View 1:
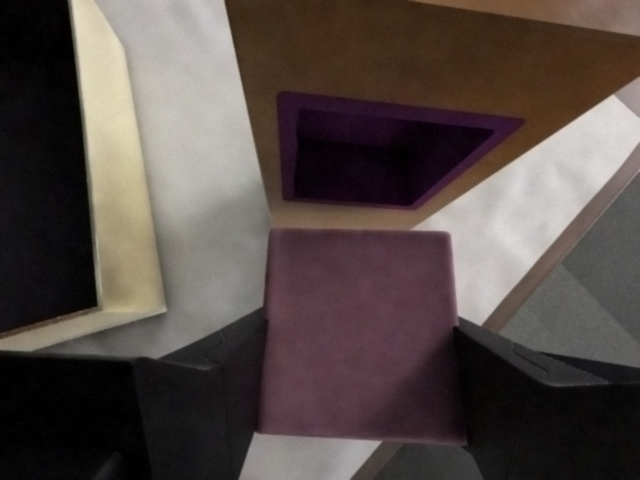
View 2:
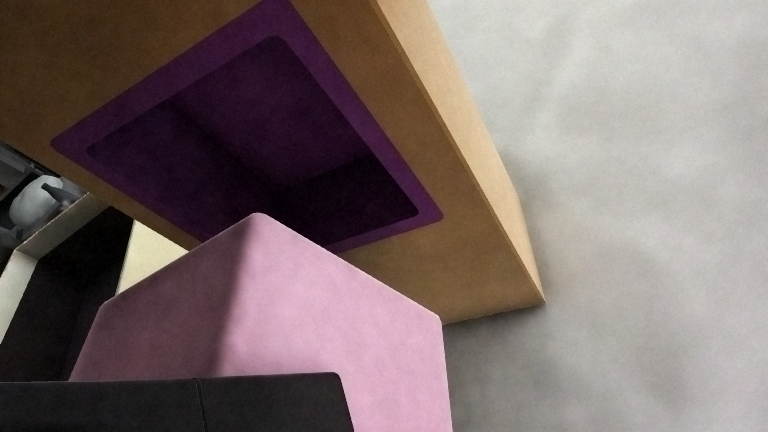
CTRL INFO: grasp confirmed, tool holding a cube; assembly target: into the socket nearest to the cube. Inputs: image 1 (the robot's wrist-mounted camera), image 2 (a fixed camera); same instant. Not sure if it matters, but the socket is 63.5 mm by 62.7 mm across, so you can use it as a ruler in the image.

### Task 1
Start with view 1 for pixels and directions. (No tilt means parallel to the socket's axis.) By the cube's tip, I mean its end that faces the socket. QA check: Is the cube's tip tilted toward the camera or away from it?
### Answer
The tip is tilted 2° toward the camera.
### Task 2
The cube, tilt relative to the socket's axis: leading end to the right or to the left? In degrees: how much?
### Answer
0 degrees
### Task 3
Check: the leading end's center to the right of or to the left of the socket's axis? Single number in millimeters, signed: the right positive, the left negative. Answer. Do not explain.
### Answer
-7.9
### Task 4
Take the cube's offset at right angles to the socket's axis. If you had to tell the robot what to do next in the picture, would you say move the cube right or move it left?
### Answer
I'd say move it right.
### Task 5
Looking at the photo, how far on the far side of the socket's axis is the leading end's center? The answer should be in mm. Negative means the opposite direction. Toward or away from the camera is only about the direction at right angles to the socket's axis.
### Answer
15.2
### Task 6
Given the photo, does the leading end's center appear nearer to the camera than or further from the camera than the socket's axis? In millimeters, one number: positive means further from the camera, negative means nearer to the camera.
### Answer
15.2
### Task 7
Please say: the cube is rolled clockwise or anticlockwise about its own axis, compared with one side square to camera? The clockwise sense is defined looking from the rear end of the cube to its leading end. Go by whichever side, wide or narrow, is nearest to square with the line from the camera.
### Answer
clockwise
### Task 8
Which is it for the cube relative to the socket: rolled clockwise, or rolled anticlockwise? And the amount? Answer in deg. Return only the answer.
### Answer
9 degrees anticlockwise
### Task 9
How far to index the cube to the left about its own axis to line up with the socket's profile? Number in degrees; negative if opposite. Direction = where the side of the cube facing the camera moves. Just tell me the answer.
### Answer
-9
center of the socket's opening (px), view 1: [370, 171]
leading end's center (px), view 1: [352, 246]
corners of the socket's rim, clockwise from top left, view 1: [296, 107], [498, 129], [410, 206], [293, 197]
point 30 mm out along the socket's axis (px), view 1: [371, 242]
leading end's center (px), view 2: [279, 308]
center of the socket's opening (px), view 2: [266, 185]
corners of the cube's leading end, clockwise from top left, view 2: [100, 301], [258, 205], [442, 315], [290, 361]
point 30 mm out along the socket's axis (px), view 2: [241, 283]
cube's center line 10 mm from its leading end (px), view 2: [273, 346]
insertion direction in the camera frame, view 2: [0.01, -0.79, 0.62]
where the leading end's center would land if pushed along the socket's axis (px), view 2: [294, 222]
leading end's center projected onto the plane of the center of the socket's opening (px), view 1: [352, 188]
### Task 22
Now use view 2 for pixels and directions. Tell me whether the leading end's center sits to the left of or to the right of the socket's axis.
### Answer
right
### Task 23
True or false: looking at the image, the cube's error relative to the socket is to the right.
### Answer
True
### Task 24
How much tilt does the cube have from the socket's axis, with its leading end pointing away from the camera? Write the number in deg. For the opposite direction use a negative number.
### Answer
-1
